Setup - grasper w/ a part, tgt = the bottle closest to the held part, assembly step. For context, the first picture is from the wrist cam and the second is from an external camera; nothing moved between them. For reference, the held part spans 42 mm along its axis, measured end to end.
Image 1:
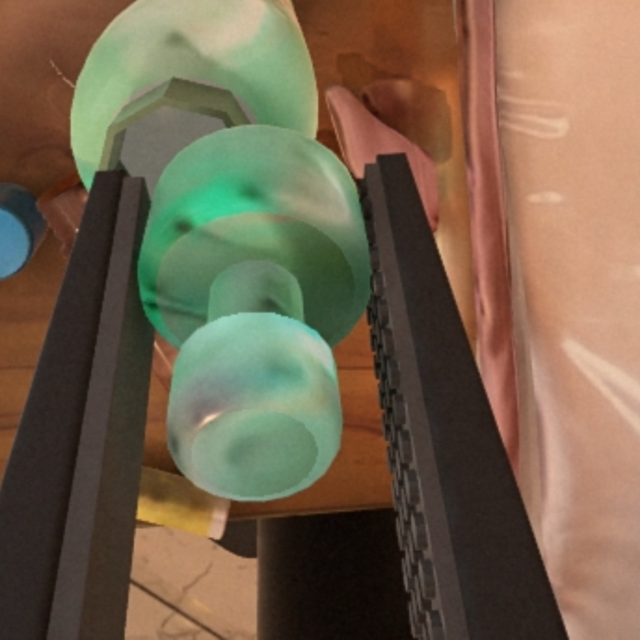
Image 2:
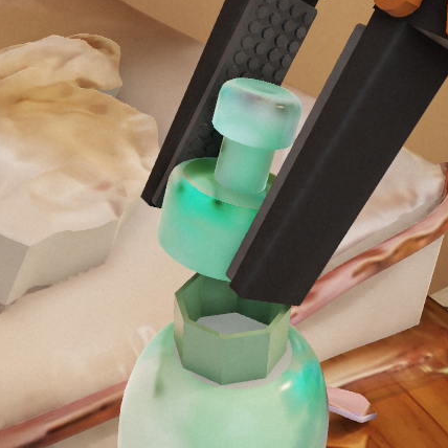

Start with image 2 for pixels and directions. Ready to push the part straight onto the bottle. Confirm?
No. Tilt the part's rear end 11° left and 7° closer to the camera, pivoting on its leading end. Shift the part 3 mm right and 14 mm closer to the camera. Then slide it straight on.
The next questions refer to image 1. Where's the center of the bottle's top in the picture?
(176, 176)
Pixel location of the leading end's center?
(256, 213)
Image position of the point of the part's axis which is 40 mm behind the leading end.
(254, 436)
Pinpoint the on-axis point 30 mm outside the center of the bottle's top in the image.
(147, 263)
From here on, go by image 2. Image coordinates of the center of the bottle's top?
(232, 300)
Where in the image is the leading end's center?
(221, 246)
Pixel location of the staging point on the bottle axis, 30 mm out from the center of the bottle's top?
(239, 192)
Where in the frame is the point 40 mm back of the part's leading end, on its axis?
(262, 97)
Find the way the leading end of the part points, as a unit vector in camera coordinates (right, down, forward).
[-0.25, 0.89, 0.39]
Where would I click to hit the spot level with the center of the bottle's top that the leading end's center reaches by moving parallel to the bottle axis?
(220, 265)
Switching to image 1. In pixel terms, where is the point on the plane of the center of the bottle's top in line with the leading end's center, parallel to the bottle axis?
(256, 199)
